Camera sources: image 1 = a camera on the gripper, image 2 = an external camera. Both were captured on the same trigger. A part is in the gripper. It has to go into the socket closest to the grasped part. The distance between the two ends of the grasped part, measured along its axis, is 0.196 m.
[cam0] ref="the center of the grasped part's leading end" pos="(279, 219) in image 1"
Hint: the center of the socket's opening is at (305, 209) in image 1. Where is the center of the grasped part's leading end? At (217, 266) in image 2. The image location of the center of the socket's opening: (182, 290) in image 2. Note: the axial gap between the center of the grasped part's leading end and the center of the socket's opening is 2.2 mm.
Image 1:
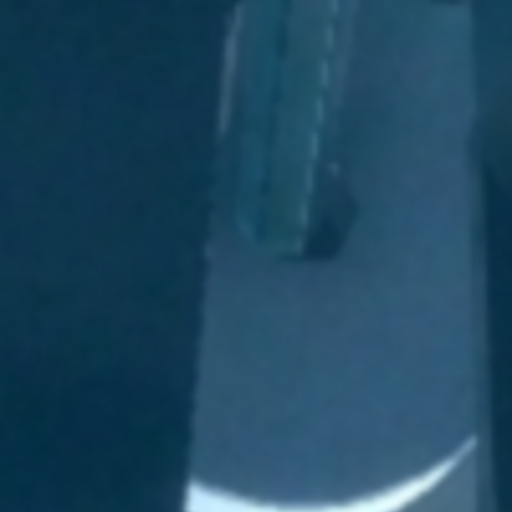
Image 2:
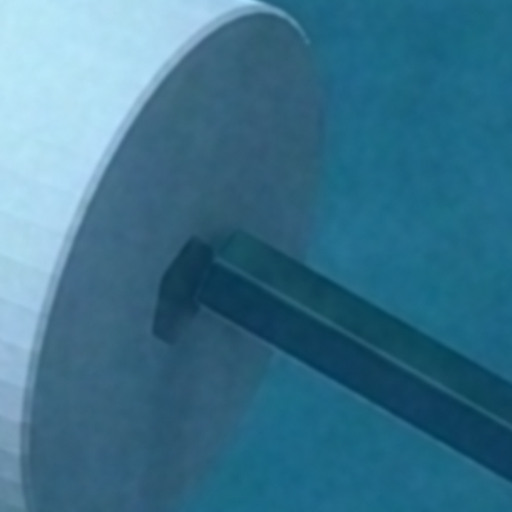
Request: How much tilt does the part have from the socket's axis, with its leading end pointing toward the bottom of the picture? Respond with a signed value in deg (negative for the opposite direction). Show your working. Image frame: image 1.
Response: Leading end at (279, 219)
30 mm back along its center line: (301, 38)
If it were straight, that would be at (297, 125)
The difference has a component of 90.3 px toward the top of the picture
At about 11.78 px/mm, that's 90.3 / 11.78 = 7.7 mm
Its back end leans asin(7.7 / 30) = 15° that way, so its leading end points toward the bottom of the picture
So: +15

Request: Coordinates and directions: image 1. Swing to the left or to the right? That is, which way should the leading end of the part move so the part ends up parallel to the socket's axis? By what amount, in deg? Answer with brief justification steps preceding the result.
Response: Leading end at (279, 219)
30 mm back along its center line: (301, 38)
If it were straight, that would be at (297, 125)
The difference has a component of 2.8 px to the right
At about 11.87 px/mm, that's 2.8 / 11.87 = 0.2 mm
Its back end leans asin(0.2 / 30) = 0° that way
So: 0°

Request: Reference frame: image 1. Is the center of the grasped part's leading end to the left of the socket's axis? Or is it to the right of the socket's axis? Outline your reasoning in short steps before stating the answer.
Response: Leading end at (279, 219), socket at (305, 209)
Gap along the axis ≈ 2.2 mm
Pushed straight in, it lands at (278, 224)
Its miss has a component of 27.1 px to the left
Scale that way ≈ 10.09 px/mm
Offset = 27.1 / 10.09 = 2.7 mm
So: left

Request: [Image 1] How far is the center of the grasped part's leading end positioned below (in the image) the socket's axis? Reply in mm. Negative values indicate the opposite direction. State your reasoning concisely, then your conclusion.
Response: Leading end at (279, 219), socket at (305, 209)
Gap along the axis ≈ 2.2 mm
Pushed straight in, it lands at (278, 224)
Its miss has a component of 16.2 px toward the bottom of the picture
Scale that way ≈ 10.5 px/mm
Offset = 16.2 / 10.5 = 1.5 mm
So: +1.5
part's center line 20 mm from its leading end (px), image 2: (413, 378)
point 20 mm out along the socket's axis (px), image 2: (382, 365)
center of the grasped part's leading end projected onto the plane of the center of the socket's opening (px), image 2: (196, 258)
